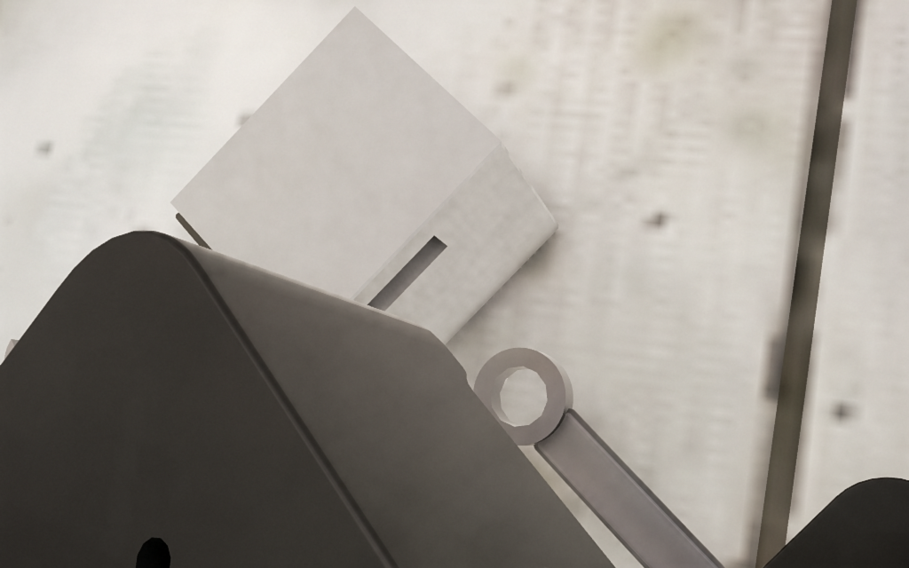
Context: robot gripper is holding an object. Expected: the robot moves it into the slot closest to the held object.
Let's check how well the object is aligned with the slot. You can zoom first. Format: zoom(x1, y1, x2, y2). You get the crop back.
zoom(260, 48, 780, 568)
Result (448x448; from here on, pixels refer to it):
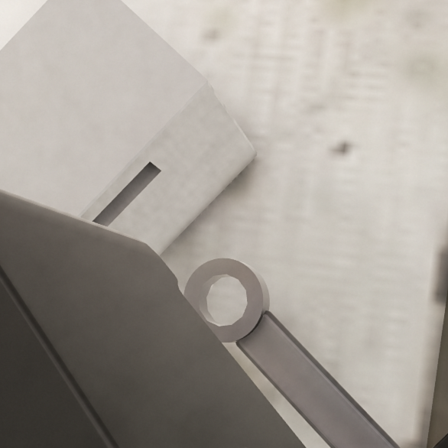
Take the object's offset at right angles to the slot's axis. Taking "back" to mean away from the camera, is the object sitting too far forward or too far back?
too far forward
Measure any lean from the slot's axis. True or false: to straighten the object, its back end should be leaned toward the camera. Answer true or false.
false
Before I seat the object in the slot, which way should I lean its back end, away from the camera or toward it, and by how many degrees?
Away from the camera, by 3 degrees.
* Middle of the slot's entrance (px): [123, 199]
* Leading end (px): [199, 271]
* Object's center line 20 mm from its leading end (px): [263, 338]
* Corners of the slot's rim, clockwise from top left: [149, 161], [161, 170], [98, 236], [83, 230]
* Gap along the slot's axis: 0.0267 m
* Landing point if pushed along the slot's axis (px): [118, 189]
